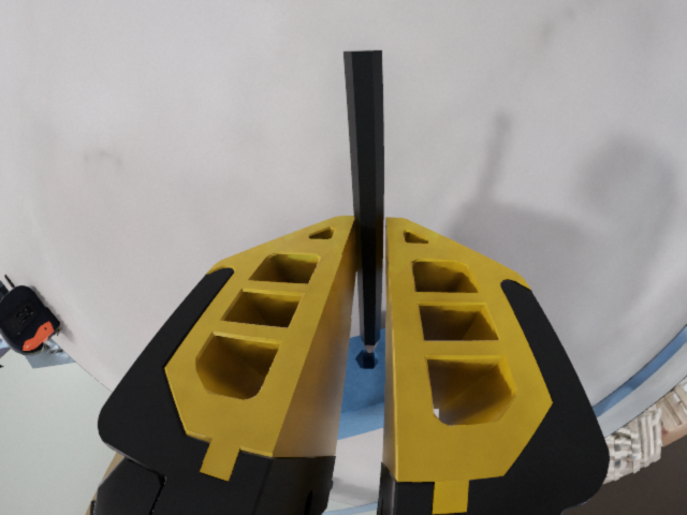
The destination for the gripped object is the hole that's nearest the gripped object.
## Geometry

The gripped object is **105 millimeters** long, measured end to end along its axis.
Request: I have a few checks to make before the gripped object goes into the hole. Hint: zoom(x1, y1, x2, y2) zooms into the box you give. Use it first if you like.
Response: zoom(320, 290, 430, 400)
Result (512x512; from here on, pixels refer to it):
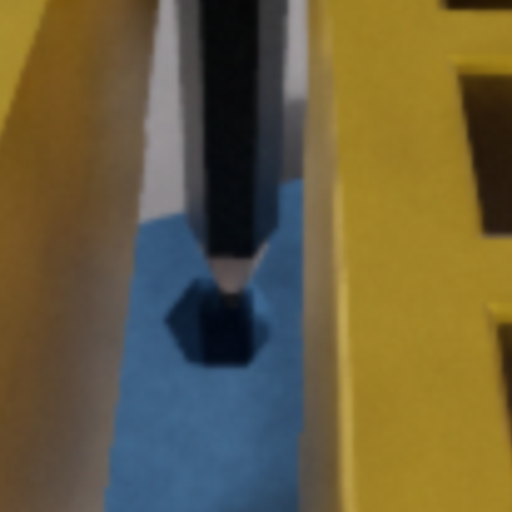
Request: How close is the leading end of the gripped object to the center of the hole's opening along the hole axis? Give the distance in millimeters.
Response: 2.4 mm
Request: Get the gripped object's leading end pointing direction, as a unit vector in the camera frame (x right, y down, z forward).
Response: [0.07, 0.75, 0.66]
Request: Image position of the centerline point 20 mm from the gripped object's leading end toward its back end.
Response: (232, 173)
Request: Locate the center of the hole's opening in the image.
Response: (221, 321)
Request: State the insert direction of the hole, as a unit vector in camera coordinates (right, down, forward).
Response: [0.09, 0.71, 0.70]
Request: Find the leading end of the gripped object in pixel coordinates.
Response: (232, 304)
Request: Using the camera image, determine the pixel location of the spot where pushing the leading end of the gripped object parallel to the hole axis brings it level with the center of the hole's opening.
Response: (232, 316)
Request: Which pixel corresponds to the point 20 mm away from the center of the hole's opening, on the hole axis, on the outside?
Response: (216, 209)
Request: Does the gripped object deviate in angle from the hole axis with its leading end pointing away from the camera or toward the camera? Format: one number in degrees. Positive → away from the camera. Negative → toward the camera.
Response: -3.6
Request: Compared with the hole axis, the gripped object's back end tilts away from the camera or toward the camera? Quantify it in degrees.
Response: 3.6° away
